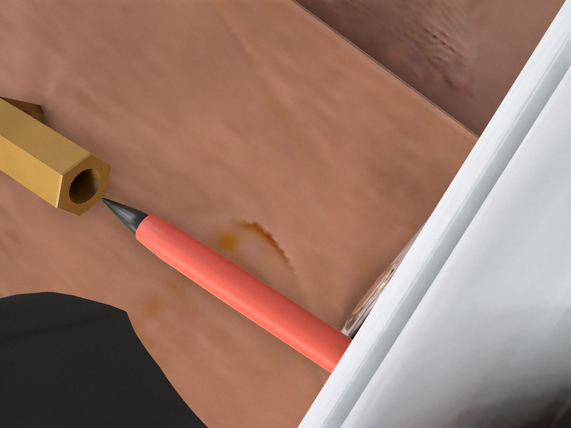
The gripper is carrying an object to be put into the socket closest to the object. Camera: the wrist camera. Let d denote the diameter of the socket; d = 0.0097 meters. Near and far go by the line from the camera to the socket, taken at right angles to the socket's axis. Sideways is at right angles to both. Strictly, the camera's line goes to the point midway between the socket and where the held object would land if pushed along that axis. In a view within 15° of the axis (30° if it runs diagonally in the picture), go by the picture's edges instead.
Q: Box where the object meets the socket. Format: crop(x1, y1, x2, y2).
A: crop(0, 90, 190, 280)
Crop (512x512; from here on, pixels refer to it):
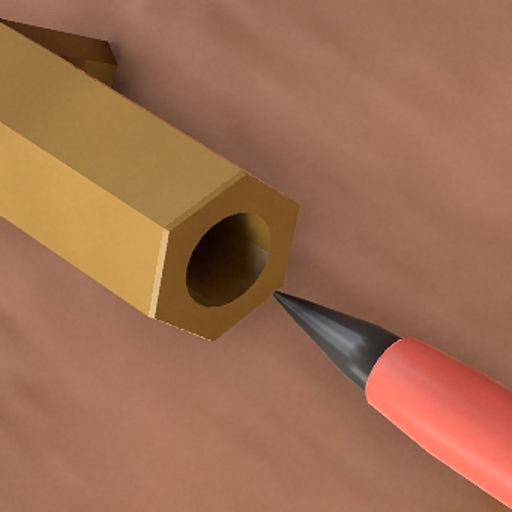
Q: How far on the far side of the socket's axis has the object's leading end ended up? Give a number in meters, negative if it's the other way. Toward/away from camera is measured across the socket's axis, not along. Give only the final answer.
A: 0.005
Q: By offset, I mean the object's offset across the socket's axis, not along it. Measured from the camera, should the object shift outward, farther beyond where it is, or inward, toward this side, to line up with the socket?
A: Inward
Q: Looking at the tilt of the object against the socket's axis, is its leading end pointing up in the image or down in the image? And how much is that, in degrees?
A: 0°
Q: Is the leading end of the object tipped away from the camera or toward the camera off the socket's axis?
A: toward
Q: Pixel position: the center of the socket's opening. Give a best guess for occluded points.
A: [229, 260]
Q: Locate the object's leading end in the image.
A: [275, 293]
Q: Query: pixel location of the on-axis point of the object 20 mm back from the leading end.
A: [443, 404]
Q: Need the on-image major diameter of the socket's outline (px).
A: 108 px
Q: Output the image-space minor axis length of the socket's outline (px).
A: 69 px
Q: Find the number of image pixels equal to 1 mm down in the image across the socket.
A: 11.0
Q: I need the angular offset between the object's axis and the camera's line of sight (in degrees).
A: 64°
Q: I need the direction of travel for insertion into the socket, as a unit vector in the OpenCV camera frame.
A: [-0.81, -0.46, 0.36]
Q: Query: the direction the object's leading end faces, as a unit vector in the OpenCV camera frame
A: [-0.84, -0.52, 0.19]
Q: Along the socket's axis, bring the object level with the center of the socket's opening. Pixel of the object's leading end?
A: [255, 280]
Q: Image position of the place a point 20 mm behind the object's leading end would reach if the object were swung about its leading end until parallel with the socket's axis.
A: [430, 393]
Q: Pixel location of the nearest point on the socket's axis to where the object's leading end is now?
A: [249, 273]
